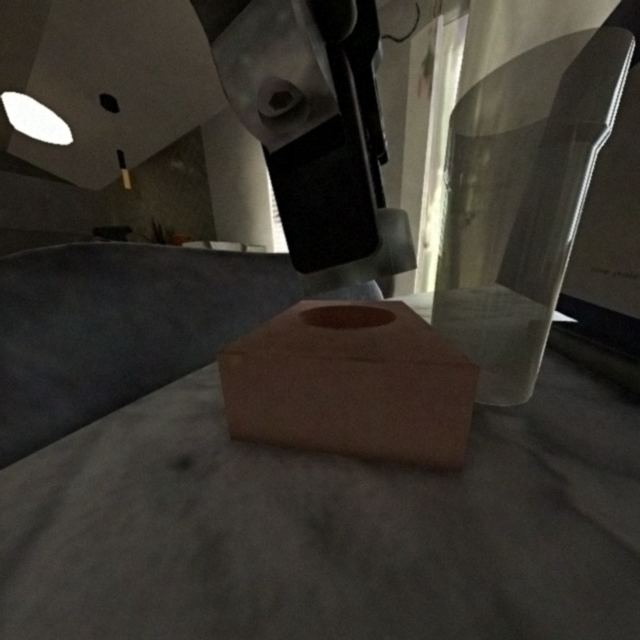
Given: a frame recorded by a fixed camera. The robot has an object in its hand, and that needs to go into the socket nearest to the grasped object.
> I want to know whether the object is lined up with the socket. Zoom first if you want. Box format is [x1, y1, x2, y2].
[240, 170, 490, 420]
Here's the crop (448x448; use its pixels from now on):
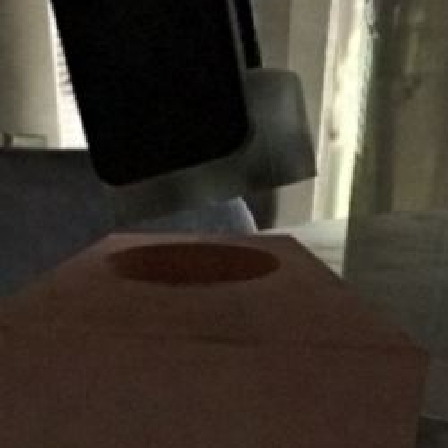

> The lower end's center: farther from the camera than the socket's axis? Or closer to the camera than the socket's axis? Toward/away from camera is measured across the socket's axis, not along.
Closer

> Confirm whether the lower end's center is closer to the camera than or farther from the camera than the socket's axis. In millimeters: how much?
Closer, 6.8 mm

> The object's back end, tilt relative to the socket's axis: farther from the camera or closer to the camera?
Farther

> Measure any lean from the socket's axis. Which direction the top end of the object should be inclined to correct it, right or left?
It should be inclined to the right.

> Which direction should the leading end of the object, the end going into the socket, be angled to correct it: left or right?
left
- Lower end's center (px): [211, 202]
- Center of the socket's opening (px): [188, 258]
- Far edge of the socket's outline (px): [190, 242]
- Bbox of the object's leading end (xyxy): [115, 176, 317, 226]
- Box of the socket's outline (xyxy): [101, 242, 280, 284]
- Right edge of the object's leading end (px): [313, 177]
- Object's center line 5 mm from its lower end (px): [205, 176]
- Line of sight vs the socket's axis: 77°
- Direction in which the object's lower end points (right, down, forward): [0.24, 0.96, 0.14]
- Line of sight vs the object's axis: 89°
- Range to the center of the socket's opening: 8.0 cm
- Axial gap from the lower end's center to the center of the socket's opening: 12.3 mm
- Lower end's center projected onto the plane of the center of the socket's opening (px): [209, 266]
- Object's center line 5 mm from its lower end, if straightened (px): [211, 175]
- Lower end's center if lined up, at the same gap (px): [188, 200]
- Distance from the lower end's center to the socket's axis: 8.1 mm
